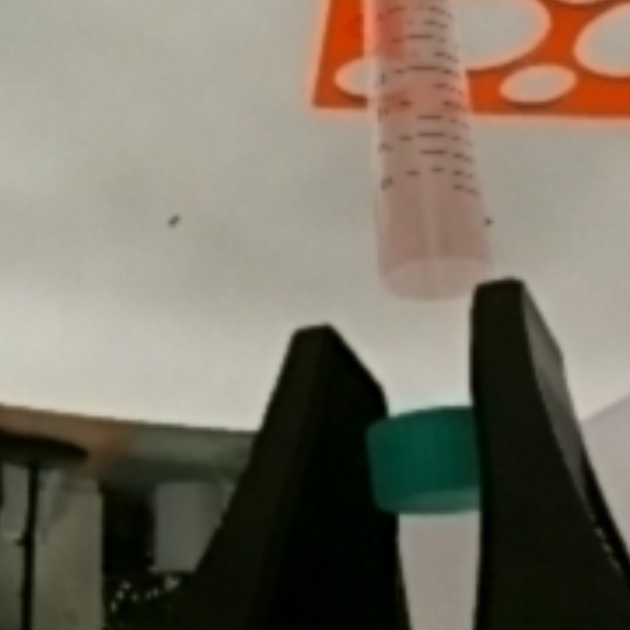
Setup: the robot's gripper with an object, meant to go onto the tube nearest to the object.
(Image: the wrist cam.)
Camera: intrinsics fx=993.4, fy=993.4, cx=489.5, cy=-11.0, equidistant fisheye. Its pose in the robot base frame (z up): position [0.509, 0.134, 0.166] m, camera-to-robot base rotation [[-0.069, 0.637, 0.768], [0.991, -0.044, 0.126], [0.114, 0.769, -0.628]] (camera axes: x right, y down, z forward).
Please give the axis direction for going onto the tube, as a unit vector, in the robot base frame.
[0.00, 0.00, -1.00]

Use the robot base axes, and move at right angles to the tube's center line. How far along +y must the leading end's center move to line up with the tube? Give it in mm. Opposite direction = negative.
1.3

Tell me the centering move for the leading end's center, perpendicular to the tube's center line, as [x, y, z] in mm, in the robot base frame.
[3.4, 1.3, 0.0]

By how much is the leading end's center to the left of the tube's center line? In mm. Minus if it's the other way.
1.1

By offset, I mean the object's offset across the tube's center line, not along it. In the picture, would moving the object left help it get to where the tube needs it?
No

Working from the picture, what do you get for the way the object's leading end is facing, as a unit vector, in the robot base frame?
[0.02, 0.00, -1.00]

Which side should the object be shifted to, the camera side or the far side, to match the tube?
The far side, 3.4 mm.

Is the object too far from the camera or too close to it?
Too close to the camera, by 3.4 mm.
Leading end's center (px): (444, 427)
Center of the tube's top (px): (437, 281)
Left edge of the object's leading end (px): (365, 434)
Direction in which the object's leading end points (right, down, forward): [-0.12, -0.76, 0.64]
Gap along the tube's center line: 23.3 mm
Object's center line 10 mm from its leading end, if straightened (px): (451, 498)
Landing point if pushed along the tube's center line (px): (428, 273)
